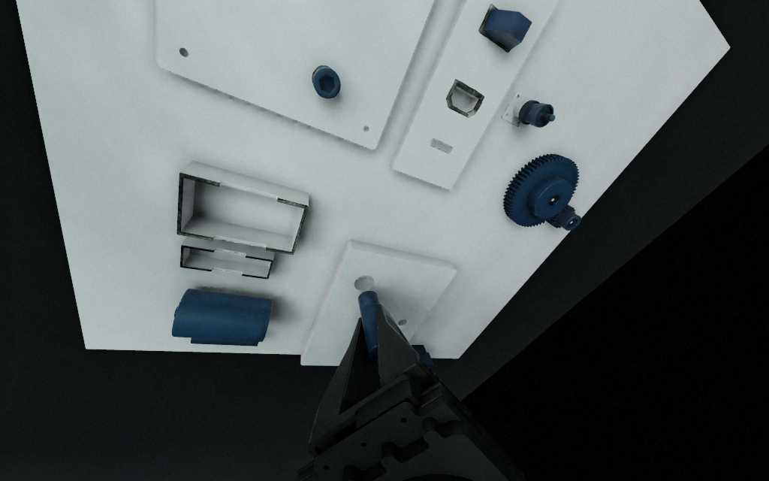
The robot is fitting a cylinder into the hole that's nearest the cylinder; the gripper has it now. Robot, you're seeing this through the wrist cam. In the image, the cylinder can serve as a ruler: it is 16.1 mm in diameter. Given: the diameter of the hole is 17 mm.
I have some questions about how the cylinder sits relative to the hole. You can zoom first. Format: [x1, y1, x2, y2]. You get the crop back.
[330, 250, 430, 350]
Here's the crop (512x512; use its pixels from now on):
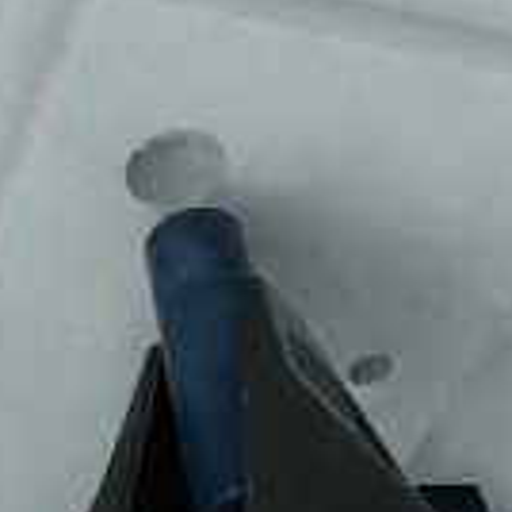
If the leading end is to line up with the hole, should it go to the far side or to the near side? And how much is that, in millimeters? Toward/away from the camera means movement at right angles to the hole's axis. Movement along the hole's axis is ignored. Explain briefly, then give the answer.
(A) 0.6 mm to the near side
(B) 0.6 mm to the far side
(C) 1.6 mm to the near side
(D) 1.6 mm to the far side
Leading end at (194, 243), hole at (176, 169)
Gap along the axis ≈ 15.1 mm
Pushed straight in, it lands at (177, 176)
Its miss has a component of 6.7 px to the far side
Scale that way ≈ 4.3 px/mm
Offset = 6.7 / 4.3 = 1.6 mm
=> C
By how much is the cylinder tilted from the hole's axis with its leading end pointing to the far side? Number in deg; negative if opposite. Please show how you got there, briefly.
If it were straight, the cylinder would be seen about 48° from end-on
It's seen about 46° from end-on
Its back end leans 48 - 46 = 2° to the near side, so its leading end points to the far side
=> 2
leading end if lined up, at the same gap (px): (193, 236)
